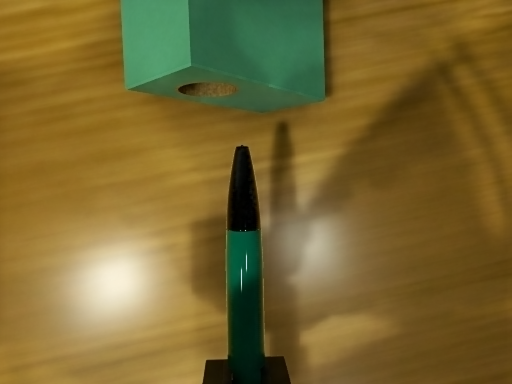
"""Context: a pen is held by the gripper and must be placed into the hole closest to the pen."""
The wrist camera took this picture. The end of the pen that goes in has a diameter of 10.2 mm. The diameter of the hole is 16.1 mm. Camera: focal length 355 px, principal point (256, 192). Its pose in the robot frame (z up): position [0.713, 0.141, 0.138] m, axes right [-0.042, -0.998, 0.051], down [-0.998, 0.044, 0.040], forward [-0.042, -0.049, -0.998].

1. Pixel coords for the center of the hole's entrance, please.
(207, 90)

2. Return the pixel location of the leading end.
(242, 145)

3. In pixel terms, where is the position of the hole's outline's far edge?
(209, 96)

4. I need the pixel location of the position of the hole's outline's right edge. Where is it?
(236, 89)

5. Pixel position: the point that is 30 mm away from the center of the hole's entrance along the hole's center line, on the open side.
(212, 198)

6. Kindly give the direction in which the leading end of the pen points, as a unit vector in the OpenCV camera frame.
[-0.02, -1.00, -0.05]

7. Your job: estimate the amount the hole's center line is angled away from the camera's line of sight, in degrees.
76°

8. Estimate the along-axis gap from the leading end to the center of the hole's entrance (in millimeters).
16 mm

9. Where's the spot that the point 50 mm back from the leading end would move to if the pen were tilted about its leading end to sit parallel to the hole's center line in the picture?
(248, 328)

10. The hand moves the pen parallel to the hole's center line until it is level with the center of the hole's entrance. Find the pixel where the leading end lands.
(239, 85)

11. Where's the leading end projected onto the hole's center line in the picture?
(209, 147)

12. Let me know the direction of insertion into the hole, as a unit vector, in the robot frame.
[1.00, -0.01, 0.00]

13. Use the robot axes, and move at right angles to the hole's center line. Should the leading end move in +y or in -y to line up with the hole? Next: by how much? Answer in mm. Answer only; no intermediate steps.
+y, 9 mm

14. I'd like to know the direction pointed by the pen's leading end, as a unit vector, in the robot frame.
[1.00, -0.02, 0.01]

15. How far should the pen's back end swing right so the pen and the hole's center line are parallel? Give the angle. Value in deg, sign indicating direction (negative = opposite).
+1

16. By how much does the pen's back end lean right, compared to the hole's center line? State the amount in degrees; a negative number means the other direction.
-1

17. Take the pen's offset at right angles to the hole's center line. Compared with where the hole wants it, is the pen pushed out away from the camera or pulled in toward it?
Pulled in

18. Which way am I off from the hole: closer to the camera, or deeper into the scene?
Closer to the camera.
